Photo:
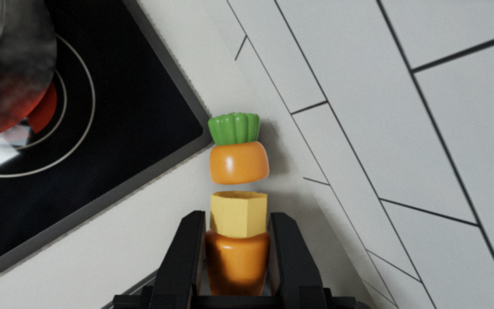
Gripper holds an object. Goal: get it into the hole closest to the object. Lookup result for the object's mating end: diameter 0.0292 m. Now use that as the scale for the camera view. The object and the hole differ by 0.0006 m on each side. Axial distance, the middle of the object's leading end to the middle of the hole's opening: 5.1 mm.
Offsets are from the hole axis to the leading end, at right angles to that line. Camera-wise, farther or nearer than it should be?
Nearer
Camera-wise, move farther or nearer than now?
Farther
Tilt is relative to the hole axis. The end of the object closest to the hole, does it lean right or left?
It leans right.
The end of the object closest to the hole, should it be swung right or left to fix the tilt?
It should be swung left.
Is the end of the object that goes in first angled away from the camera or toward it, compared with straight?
away
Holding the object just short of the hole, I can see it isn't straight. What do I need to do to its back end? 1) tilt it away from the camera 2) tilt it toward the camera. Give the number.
1
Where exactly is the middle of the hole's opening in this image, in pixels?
(240, 178)
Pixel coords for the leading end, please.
(240, 194)
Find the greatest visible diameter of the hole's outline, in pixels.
49 px
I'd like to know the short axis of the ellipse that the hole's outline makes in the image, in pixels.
9 px
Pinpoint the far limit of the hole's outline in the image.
(239, 174)
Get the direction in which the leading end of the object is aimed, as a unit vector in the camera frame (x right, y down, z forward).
[0.04, -1.00, 0.03]
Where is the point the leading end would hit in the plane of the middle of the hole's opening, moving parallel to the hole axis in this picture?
(239, 185)
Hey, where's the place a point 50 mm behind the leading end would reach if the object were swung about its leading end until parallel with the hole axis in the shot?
(250, 281)
